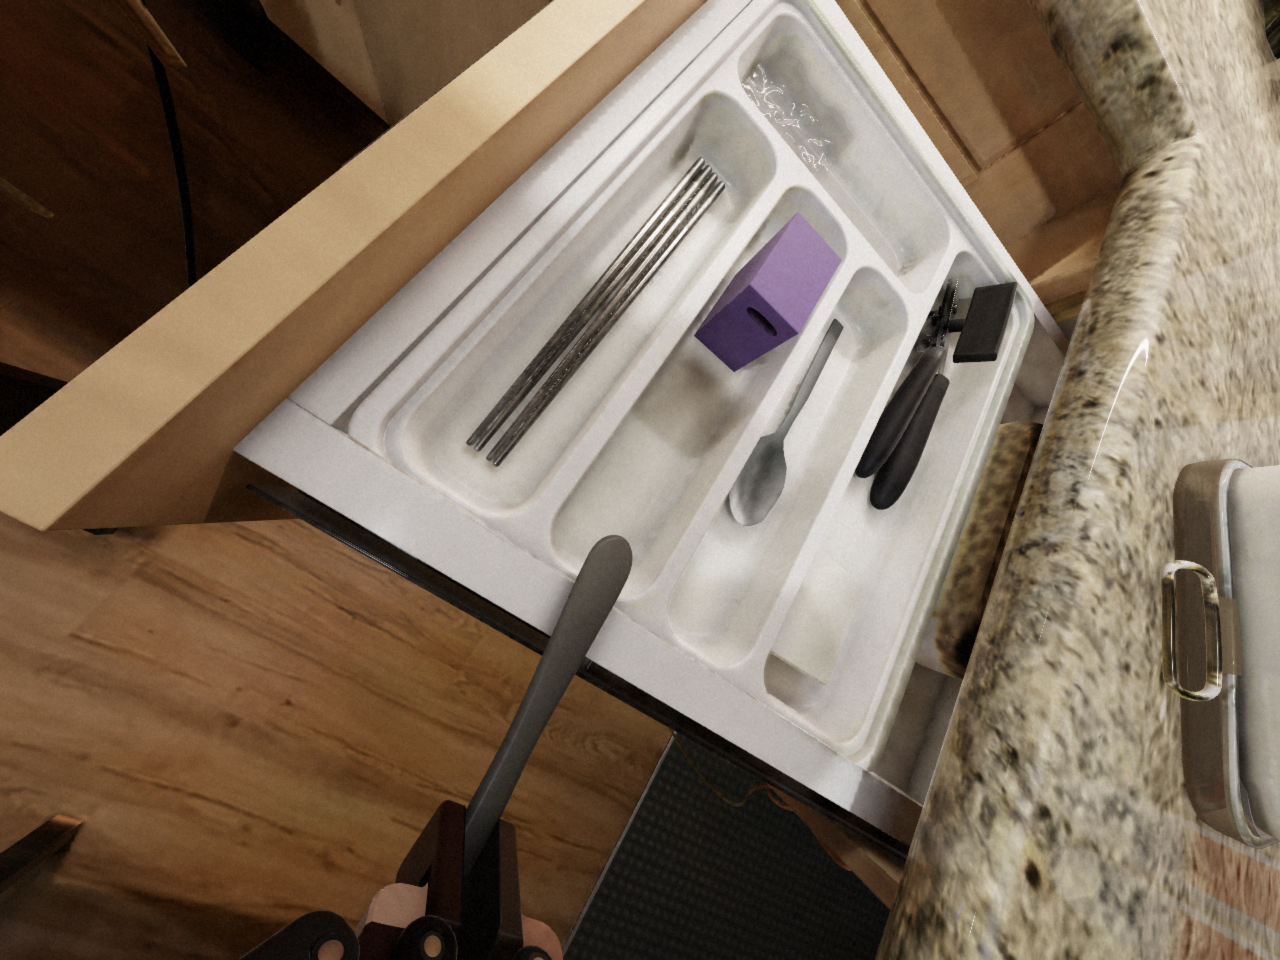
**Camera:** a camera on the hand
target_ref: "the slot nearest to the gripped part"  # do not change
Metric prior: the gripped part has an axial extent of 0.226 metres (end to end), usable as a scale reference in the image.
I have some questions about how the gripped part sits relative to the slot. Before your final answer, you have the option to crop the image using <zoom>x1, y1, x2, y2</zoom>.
<zoom>360, 230, 920, 790</zoom>
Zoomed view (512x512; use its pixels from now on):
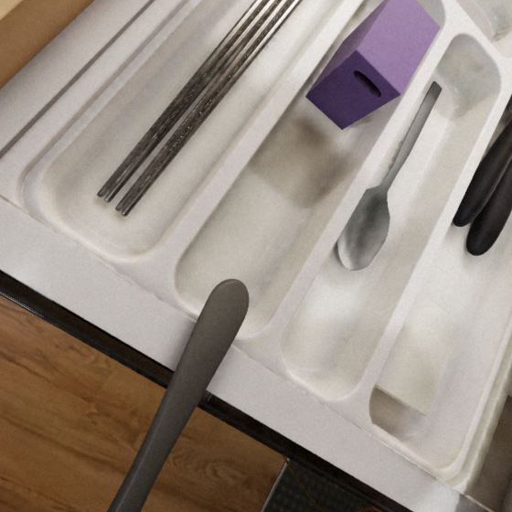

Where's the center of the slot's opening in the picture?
(367, 84)

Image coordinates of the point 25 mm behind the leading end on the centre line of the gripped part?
(215, 329)

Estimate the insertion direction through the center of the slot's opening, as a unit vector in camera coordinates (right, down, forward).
[0.52, -0.81, 0.26]

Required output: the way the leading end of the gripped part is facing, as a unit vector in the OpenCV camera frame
[0.42, -0.78, 0.46]

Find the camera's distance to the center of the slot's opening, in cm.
21.7 cm

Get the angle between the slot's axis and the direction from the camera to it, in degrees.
46.6

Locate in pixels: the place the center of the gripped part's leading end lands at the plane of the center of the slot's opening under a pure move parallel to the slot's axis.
(362, 87)

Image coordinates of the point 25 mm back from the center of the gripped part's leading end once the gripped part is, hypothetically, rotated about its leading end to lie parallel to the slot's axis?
(210, 328)

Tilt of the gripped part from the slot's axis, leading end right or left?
left

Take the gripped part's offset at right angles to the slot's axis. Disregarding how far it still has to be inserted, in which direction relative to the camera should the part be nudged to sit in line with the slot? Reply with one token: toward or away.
toward

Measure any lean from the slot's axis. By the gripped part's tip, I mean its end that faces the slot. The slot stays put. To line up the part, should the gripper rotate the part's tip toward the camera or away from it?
Rotate the tip 12.0° toward the camera.

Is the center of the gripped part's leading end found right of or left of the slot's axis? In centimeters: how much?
0.14 cm left

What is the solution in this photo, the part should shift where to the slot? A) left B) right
B
